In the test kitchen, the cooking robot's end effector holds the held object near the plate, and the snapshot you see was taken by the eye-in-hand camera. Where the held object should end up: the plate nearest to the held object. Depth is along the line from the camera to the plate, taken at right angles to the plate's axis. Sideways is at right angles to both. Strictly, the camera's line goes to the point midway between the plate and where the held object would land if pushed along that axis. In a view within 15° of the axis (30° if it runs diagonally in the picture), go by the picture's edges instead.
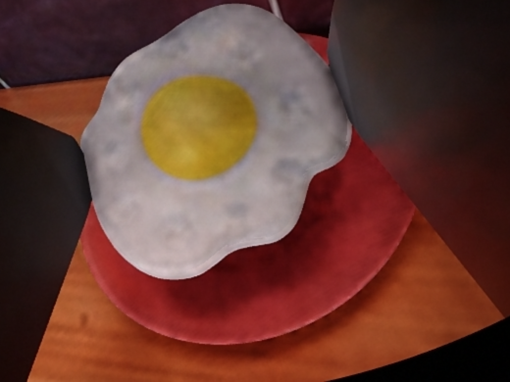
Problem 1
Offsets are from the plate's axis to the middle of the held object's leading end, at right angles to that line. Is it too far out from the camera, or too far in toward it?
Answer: Too far in toward the camera, 11.0 mm.
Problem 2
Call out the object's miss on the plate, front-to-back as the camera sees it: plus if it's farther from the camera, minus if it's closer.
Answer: -11.0 mm
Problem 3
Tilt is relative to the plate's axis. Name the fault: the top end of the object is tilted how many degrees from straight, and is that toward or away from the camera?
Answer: 16.6 degrees toward the camera
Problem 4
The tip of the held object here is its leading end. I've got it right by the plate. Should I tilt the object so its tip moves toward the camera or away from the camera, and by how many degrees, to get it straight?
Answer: Tip toward the camera, 16.6°
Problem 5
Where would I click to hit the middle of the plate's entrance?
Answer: [237, 160]
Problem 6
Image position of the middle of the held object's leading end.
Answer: [207, 135]
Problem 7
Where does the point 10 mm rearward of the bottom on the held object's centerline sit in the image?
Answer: [195, 118]
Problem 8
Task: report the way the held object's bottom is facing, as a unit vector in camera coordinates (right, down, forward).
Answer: [0.21, 0.31, 0.93]
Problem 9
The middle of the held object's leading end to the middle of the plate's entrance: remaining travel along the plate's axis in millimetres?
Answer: 28.4 mm
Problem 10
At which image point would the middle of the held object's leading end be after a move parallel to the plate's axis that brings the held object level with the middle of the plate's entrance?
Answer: [245, 195]
